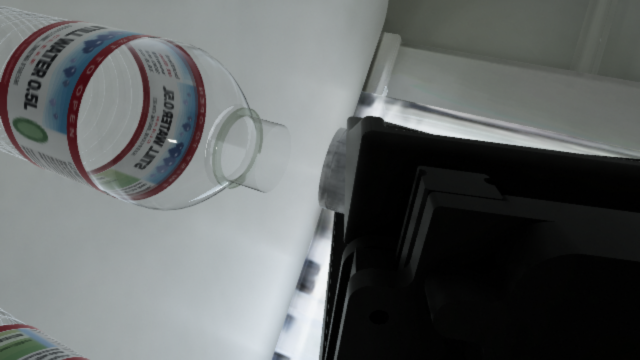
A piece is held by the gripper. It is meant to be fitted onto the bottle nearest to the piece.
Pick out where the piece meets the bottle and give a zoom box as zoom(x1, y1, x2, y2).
zoom(140, 0, 370, 230)
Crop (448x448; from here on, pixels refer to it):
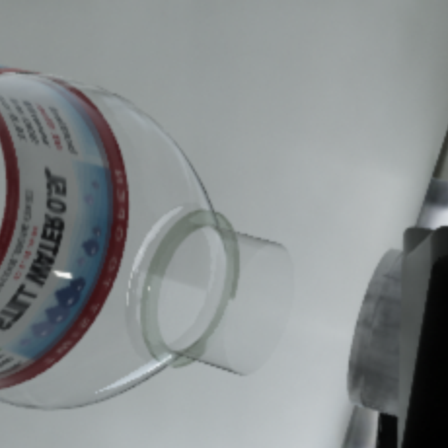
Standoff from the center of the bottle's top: 32.9 mm

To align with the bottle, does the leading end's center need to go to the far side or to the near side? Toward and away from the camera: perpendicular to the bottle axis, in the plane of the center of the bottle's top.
Near side

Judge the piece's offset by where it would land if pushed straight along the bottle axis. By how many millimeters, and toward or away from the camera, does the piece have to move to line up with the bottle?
5.8 mm toward the camera.
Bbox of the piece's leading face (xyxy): [347, 248, 399, 404]

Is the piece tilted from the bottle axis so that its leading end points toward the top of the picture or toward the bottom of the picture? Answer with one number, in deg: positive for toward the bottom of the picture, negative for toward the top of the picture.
+2

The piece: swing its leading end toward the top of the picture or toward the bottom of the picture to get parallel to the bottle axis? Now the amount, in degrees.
Up, 2°
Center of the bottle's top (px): (198, 290)

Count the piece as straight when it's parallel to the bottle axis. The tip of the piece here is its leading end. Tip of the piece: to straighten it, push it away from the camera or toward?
Away

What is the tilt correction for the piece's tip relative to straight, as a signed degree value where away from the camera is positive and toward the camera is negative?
+5°
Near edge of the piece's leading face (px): (356, 320)
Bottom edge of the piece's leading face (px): (354, 404)
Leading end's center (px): (375, 327)
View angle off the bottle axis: 59°
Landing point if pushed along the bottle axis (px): (217, 281)
